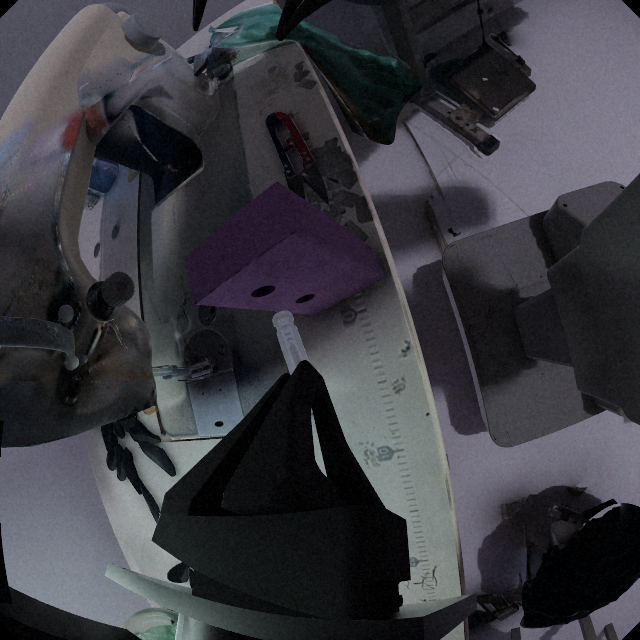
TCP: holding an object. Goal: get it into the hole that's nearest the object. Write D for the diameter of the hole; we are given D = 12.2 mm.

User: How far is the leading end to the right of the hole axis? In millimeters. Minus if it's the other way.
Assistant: +4.6
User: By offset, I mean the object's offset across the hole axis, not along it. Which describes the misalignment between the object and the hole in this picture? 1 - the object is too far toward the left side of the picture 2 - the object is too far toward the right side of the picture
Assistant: 2
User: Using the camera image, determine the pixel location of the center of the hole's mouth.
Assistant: [263, 291]
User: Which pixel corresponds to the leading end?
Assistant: [280, 313]
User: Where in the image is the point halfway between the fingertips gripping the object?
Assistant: [302, 375]
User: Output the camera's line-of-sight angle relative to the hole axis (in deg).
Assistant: 69°
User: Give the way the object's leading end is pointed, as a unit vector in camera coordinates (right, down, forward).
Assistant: [-0.34, -0.91, 0.22]
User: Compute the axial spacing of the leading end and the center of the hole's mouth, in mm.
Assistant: 12.7 mm
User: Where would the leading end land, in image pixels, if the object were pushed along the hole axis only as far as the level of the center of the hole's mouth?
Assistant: [272, 289]
